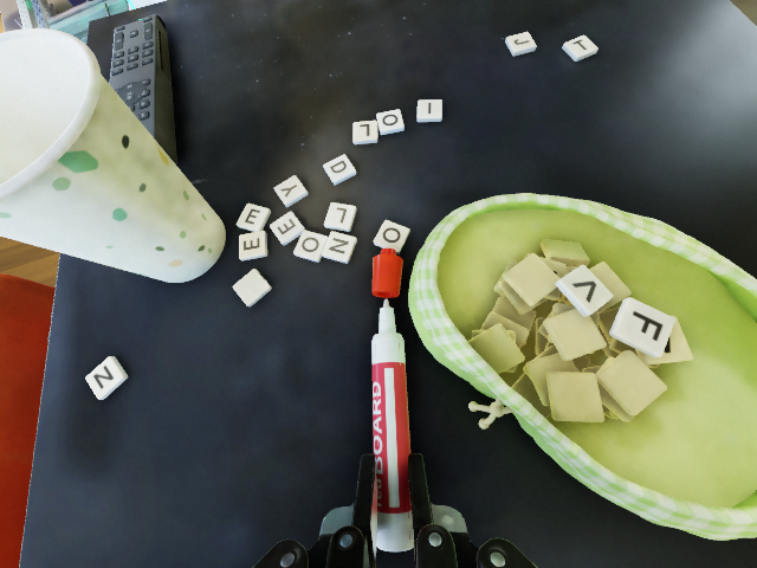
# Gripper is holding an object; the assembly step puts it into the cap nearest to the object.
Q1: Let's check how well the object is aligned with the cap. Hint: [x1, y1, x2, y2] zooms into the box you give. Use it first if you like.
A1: [330, 250, 450, 370]
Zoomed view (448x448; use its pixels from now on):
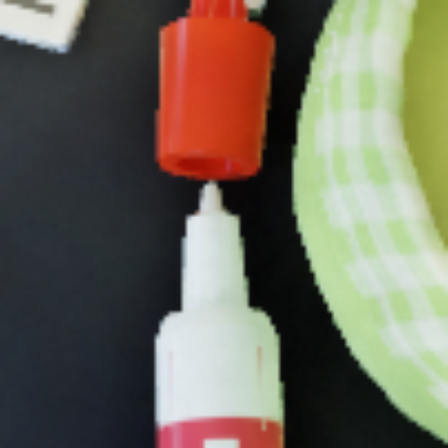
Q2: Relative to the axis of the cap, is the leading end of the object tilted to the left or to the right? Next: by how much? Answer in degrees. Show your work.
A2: Leading end at (210, 183)
30 mm back along its center line: (218, 371)
If it were straight, that would be at (198, 375)
The difference has a component of 19.2 px to the right
At about 6.75 px/mm, that's 19.2 / 6.75 = 2.8 mm
Its rear end leans asin(2.8 / 30) = 5° that way, so its leading end points to the left
=> 5° left
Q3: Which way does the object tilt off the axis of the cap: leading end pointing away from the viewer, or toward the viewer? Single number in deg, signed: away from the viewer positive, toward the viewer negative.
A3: +6
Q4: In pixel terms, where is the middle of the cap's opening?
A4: (208, 166)
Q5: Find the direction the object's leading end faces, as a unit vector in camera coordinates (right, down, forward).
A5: [-0.03, -0.91, 0.42]
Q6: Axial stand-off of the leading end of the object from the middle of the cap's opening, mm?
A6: 2.8 mm
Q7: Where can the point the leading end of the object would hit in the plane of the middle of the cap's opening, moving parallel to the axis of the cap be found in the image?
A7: (211, 167)
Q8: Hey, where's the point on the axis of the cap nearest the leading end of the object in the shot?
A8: (207, 182)
